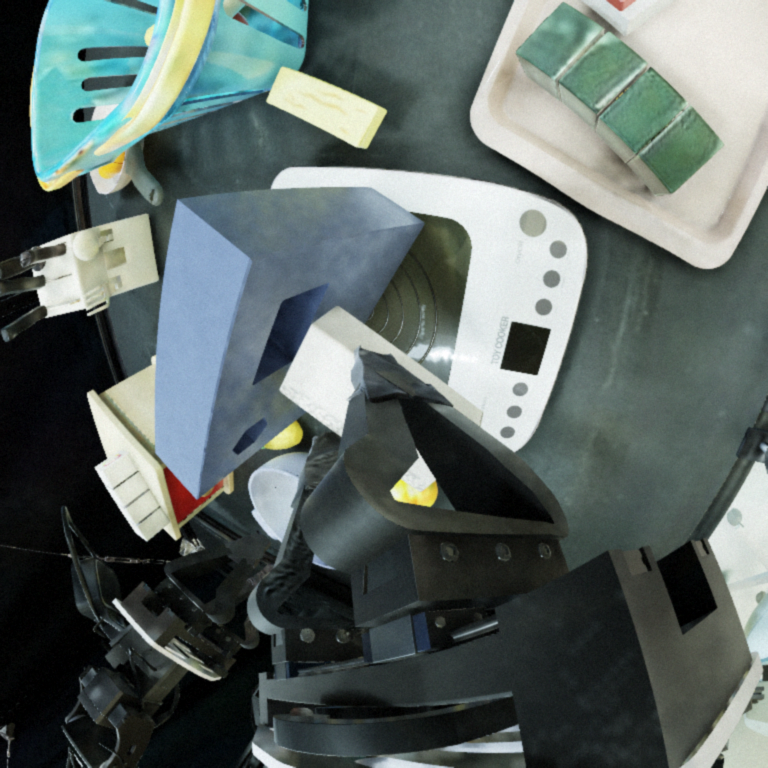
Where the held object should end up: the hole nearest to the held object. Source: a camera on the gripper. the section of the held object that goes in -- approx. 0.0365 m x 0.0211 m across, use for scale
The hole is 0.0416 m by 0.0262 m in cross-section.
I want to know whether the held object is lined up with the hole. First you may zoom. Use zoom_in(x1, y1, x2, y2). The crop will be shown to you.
zoom_in(190, 250, 380, 440)
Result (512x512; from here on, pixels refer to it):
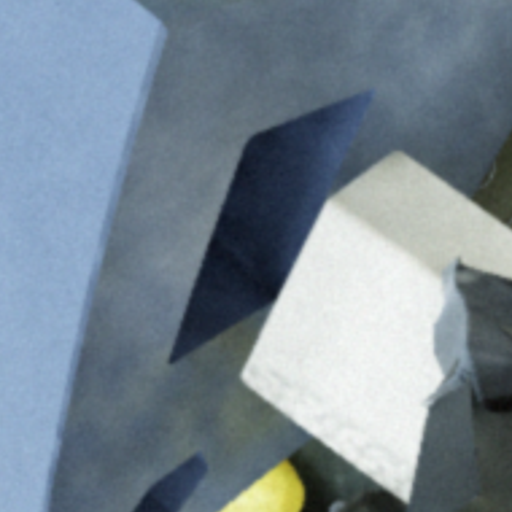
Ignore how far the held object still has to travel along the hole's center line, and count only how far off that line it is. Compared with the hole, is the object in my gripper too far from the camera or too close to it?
It's too far from the camera.
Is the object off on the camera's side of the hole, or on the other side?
the other side
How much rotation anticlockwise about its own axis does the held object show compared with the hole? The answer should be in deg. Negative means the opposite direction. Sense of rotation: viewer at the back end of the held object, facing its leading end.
-2
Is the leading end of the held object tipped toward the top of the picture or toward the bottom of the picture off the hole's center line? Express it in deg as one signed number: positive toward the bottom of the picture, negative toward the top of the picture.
4
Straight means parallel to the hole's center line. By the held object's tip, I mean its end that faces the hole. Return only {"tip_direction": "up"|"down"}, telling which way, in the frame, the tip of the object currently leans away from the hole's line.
{"tip_direction": "down"}
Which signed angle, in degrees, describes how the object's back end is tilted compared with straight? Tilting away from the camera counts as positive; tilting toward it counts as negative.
+7°
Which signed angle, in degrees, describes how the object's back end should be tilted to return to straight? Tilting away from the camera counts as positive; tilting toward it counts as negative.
-7°
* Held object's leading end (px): (314, 264)
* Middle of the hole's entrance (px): (267, 229)
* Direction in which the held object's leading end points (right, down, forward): [-0.81, -0.59, -0.02]
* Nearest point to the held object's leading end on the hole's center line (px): (293, 252)
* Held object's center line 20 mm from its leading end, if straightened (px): (416, 352)
